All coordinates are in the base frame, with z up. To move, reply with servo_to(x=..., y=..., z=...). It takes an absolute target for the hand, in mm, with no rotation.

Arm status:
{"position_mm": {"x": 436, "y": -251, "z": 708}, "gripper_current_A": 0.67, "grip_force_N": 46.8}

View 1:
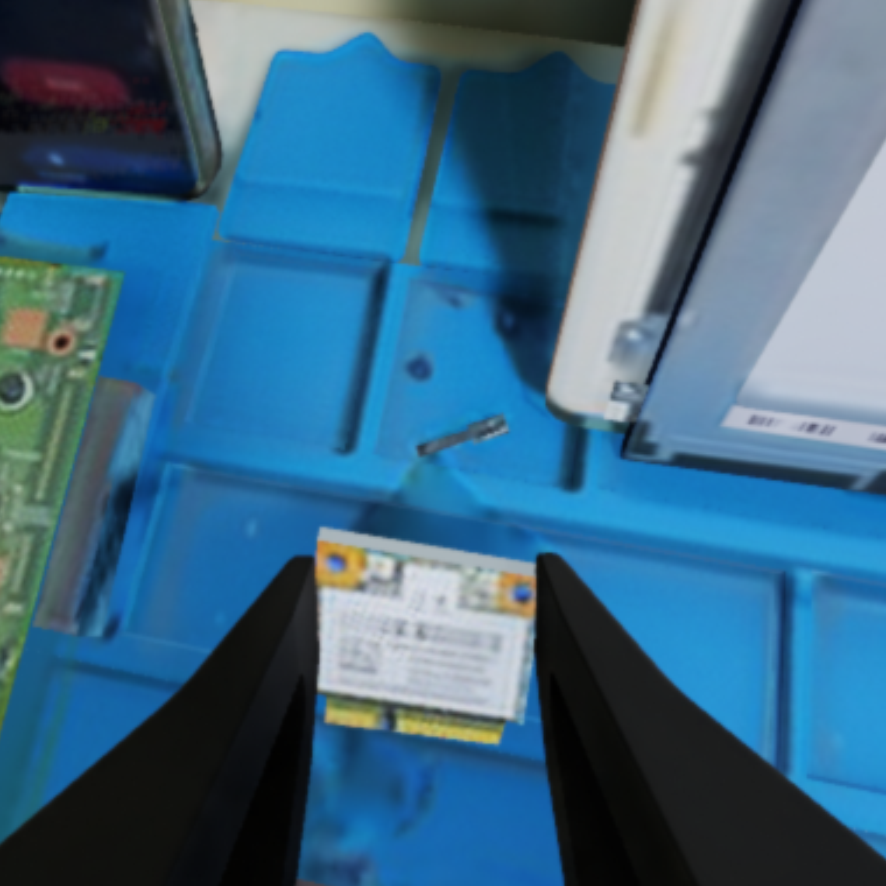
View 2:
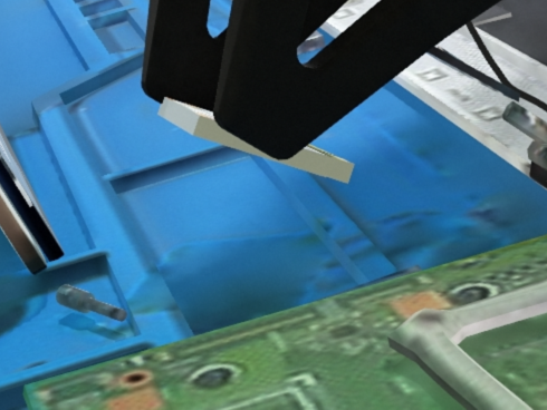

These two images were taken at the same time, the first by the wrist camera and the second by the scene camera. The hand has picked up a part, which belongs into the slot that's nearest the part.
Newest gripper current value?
0.67 A
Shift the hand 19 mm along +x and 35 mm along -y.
servo_to(x=455, y=-286, z=708)
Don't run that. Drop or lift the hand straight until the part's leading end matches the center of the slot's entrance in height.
servo_to(x=436, y=-251, z=688)
